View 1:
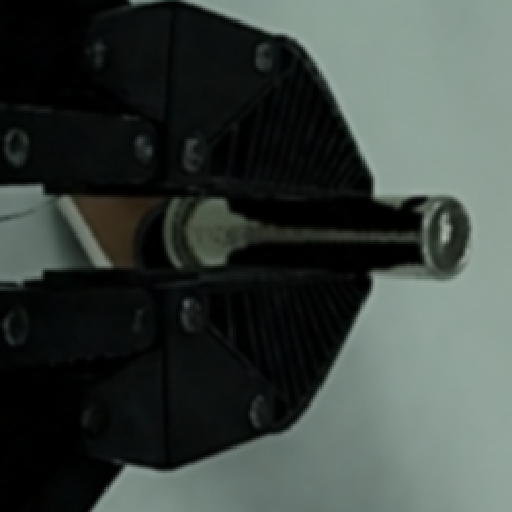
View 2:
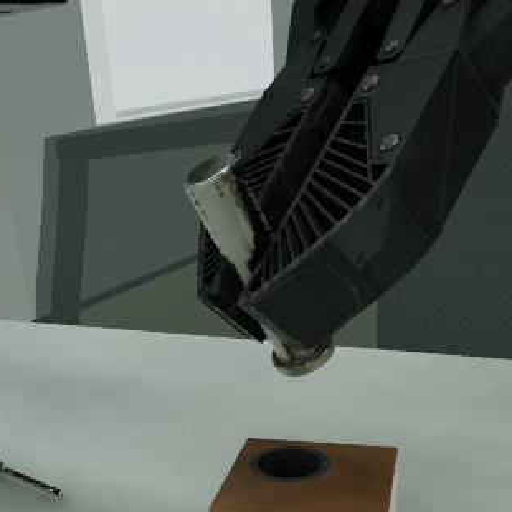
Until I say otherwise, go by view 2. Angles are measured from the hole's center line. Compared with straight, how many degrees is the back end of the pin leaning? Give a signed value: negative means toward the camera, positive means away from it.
-20°
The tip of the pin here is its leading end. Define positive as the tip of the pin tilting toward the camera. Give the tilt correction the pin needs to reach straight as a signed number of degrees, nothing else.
20
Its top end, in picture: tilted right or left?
left
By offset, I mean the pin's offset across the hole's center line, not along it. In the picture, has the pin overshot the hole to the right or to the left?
It has overshot to the right.
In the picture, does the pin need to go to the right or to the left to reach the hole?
It needs to go to the left.
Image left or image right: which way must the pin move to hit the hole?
Image left
